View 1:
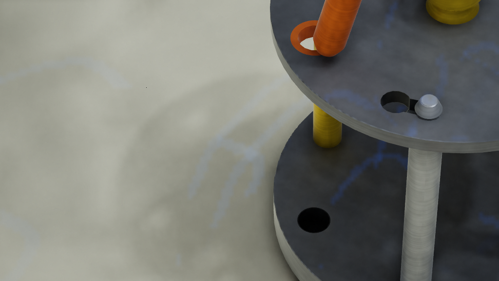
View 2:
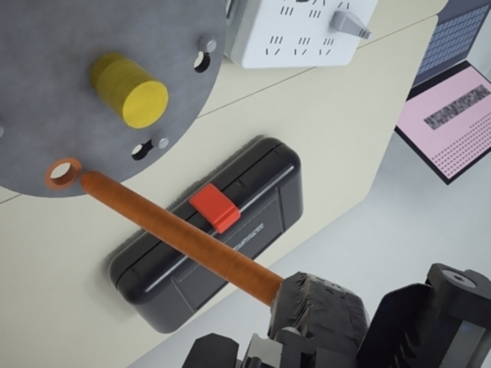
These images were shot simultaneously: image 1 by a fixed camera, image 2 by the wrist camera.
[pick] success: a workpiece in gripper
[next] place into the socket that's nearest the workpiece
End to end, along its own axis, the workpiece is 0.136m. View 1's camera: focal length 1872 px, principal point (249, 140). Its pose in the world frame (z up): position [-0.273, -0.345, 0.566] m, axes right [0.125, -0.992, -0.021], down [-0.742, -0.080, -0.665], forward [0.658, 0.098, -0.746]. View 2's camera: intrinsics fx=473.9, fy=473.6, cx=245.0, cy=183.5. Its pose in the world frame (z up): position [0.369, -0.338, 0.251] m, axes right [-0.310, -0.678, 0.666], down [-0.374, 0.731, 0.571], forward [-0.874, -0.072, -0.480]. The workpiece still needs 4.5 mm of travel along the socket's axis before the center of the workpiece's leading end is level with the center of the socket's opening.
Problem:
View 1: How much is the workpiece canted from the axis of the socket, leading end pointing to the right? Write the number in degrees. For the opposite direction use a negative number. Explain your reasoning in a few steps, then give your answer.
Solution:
Leading end at (326, 47)
20 mm back along its center line: (340, 10)
If it were straight, that would be at (327, 7)
The difference has a component of 12.6 px to the right
At about 2.87 px/mm, that's 12.6 / 2.87 = 4.4 mm
Its tail end leans asin(4.4 / 20) = 13° that way, so its leading end points to the left
Final answer: -13

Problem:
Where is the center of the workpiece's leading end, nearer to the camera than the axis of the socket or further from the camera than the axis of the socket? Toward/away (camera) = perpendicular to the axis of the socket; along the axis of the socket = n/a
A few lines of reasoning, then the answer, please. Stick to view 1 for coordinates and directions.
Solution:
View 1: leading end at (326, 47), socket at (315, 37)
View 2: leading end at (87, 178), socket at (63, 174)
Let g be the gap along the axis, d the offset away from view 1's camera, and s the offset to the right in view 1
s ≈ 4.2 mm
In view 1 it looks -3.5 mm out along the axis: 0.71 g + 0.71 d = -3.5
In view 2 it looks 8.5 mm out along the axis: 0.72 g - 0.66 d - 0.22 s = 8.5
Solving: g = 4.5 mm, d = -9.4 mm
Final answer: Nearer

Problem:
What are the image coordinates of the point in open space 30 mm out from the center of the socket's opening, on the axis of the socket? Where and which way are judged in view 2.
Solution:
(96, 212)

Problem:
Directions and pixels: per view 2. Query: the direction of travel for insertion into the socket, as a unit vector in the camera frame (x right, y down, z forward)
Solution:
[-0.67, -0.57, 0.48]

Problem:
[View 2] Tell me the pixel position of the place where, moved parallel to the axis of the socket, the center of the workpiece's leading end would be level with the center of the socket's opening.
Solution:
(82, 173)

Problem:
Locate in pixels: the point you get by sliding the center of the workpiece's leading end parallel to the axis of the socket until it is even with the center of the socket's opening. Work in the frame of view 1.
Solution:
(326, 56)

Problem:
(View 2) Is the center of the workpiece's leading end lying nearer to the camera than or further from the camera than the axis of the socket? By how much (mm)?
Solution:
7.7 mm further

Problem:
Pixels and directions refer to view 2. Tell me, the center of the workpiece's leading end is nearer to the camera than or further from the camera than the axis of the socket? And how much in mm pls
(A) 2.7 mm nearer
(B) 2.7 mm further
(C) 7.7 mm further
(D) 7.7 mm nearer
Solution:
C
